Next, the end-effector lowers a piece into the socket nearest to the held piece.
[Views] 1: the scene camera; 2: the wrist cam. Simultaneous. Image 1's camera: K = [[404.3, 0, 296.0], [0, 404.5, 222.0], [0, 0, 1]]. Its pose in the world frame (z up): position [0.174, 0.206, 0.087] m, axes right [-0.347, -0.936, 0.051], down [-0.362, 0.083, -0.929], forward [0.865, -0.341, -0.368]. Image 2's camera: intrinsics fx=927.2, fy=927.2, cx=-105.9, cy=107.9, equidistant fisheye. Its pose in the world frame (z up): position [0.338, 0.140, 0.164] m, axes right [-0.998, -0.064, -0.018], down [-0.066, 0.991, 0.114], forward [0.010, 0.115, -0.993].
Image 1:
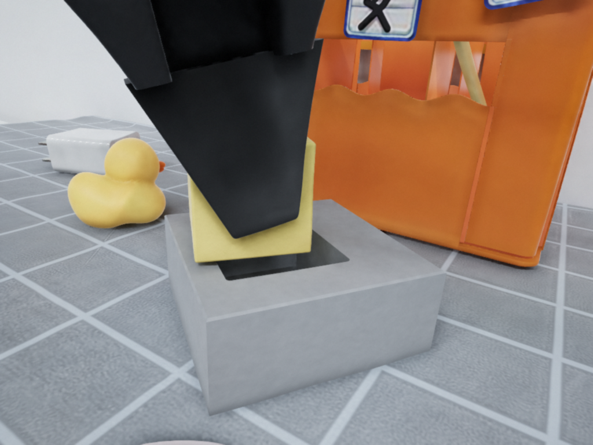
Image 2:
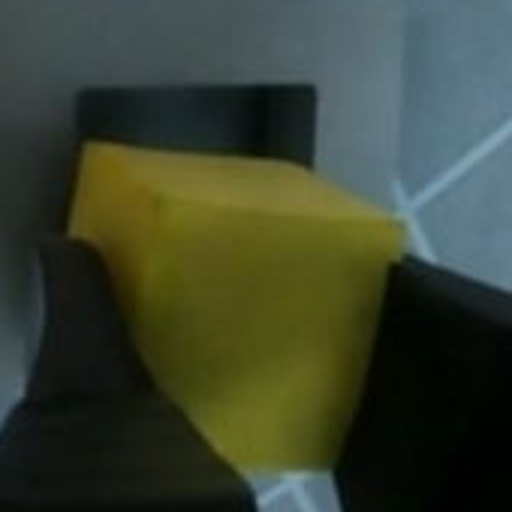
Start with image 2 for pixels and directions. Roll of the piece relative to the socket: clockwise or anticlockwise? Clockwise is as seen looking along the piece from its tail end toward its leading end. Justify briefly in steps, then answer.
Across its leading end, its midline runs from x=145, y=369 to x=192, y=148
Matched to the socket, that would run from x=160, y=369 to x=176, y=147
So it's rolled about 8° clockwise
Answer: clockwise
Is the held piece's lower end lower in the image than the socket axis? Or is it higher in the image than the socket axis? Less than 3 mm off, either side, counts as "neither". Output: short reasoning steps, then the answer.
Leading end at x=169, y=262, socket at x=195, y=213
Gap along the axis ≈ 2.5 mm
Pushed straight in, it lands at x=165, y=257
Its miss has a component of 44.1 px toward the bottom of the picture
Scale that way ≈ 6.32 px/mm
Offset = 44.1 / 6.32 = 7.0 mm
Answer: lower
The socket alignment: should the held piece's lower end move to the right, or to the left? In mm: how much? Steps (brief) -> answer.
Leading end at x=169, y=262, socket at x=195, y=213
Gap along the axis ≈ 2.5 mm
Pushed straight in, it lands at x=165, y=257
Its miss has a component of 27.7 px to the left
Scale that way ≈ 6.16 px/mm
Offset = 27.7 / 6.16 = 4.5 mm
Answer: right, 4.5 mm
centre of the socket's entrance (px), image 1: x=270, y=244
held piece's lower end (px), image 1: x=246, y=234
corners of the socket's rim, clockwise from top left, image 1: x=198, y=229, x=299, y=217, x=351, y=260, x=227, y=281
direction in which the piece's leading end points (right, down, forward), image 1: [-0.04, 0.91, 0.40]
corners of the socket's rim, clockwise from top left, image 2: x=74, y=82, x=318, y=83, x=299, y=329, x=65, y=340
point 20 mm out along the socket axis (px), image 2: x=239, y=246
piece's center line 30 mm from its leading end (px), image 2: x=240, y=333
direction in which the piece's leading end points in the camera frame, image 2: [-0.01, -0.14, 0.99]
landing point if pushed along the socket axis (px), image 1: x=246, y=241
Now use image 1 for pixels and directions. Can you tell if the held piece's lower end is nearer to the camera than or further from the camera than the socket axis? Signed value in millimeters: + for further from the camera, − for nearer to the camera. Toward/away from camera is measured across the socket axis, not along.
1.9
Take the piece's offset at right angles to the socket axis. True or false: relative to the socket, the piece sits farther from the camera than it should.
True
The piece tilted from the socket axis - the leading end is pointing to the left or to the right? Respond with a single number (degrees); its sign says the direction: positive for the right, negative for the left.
1
